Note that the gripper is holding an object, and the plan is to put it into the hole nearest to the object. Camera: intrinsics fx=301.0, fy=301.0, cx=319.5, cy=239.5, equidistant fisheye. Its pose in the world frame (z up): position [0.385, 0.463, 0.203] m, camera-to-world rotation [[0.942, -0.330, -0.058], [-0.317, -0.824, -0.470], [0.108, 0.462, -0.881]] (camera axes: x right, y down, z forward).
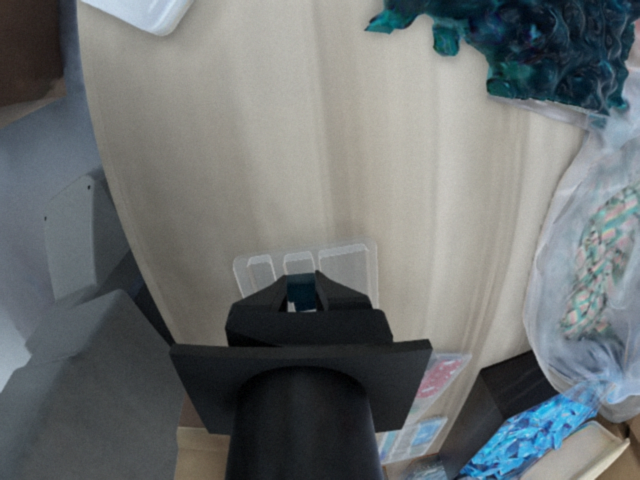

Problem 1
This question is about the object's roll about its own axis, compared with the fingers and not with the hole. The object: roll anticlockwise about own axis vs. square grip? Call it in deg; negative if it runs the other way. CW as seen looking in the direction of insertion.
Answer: 1.5
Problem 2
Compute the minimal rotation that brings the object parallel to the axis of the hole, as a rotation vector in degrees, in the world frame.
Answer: [-9, 2, 0]
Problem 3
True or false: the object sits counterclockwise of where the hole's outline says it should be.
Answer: False.
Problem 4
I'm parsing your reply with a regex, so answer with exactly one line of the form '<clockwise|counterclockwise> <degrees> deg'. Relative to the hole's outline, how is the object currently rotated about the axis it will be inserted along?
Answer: clockwise 5.8 deg
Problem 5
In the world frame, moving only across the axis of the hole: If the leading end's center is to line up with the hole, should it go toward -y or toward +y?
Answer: +y
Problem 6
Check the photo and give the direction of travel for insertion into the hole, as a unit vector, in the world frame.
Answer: [0.00, 0.00, -1.00]
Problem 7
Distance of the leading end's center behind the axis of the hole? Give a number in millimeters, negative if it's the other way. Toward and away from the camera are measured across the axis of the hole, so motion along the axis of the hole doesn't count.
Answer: 2
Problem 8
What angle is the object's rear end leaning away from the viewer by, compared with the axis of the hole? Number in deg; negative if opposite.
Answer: 8.7
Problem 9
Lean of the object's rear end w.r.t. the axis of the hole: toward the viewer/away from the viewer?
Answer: away
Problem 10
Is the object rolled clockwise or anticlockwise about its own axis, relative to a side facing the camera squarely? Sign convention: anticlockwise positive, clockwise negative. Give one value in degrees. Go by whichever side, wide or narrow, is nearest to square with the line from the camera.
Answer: -1.3
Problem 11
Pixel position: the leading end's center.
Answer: (300, 282)
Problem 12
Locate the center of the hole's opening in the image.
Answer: (300, 273)
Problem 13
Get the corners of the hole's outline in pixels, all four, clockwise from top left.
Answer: (282, 262), (313, 257), (317, 284), (288, 288)
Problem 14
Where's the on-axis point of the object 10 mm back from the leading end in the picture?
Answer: (301, 293)
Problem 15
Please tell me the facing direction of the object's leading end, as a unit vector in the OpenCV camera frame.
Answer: [-0.12, -0.59, 0.80]
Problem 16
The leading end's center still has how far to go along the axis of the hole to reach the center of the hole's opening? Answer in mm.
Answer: 8 mm
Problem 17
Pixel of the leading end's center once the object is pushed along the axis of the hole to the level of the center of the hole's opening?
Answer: (300, 276)
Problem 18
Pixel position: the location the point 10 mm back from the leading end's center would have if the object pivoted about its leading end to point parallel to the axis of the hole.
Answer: (301, 291)
